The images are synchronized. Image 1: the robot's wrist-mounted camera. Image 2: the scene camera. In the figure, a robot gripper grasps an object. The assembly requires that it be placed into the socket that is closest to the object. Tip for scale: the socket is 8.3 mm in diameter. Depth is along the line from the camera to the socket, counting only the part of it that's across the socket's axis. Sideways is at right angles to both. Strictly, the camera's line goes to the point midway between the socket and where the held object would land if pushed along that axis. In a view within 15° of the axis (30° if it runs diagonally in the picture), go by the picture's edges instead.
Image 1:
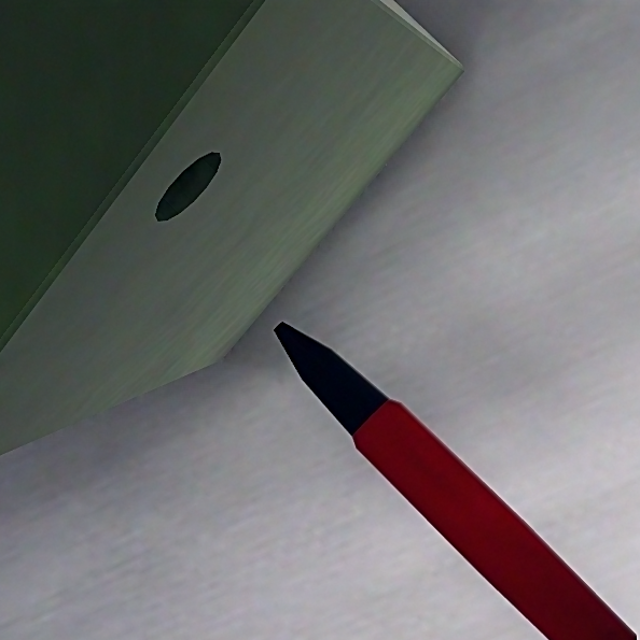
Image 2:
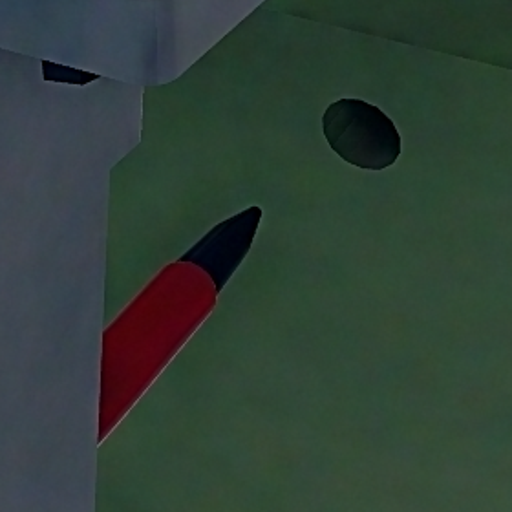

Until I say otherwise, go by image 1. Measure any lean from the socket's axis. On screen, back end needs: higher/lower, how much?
Higher, 1.9°
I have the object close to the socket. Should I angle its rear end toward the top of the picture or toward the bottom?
Top
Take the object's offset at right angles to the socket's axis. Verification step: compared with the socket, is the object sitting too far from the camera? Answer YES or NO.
YES
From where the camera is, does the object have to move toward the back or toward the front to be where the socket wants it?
front
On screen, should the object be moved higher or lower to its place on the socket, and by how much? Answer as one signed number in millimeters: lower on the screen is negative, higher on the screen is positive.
+3.7 mm
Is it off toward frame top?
No
